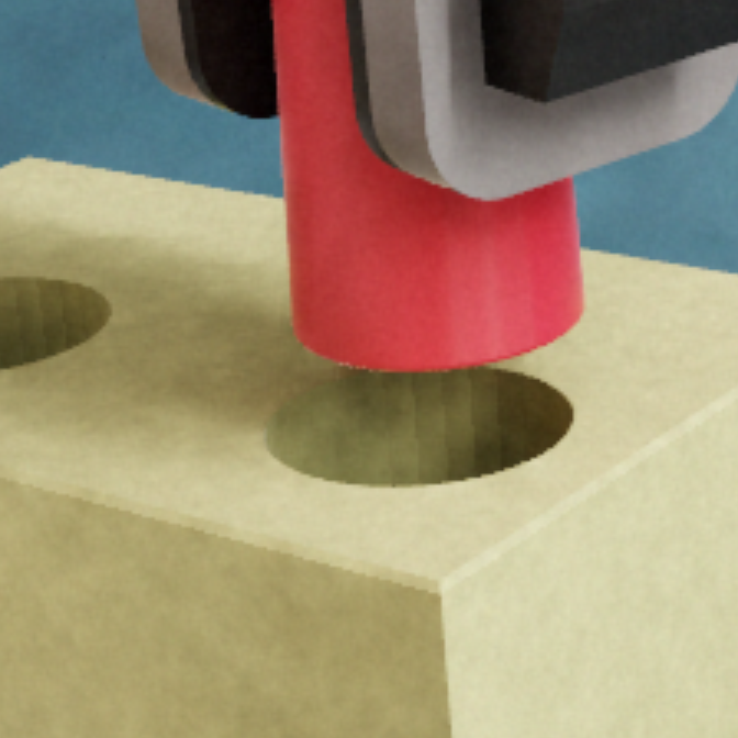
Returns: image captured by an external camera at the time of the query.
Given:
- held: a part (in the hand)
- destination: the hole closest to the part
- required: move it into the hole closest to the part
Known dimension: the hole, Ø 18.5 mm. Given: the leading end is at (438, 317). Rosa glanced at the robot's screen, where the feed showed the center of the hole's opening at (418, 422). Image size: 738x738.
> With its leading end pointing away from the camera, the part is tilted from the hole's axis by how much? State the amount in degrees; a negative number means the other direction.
0
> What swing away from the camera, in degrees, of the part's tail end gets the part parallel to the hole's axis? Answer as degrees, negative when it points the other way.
0
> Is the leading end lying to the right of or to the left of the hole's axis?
right
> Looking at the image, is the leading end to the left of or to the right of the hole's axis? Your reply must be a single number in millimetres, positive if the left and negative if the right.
-1.7
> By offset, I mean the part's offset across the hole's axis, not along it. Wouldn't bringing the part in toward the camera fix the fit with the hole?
Yes
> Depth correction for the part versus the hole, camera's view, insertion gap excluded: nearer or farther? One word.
nearer
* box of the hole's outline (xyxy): [263, 364, 574, 486]
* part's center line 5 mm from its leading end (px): (432, 239)
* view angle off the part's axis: 69°
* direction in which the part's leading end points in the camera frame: [0.11, 0.91, 0.40]
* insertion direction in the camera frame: [0.10, 0.91, 0.40]
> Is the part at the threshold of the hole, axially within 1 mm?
no
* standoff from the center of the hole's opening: 5.2 mm
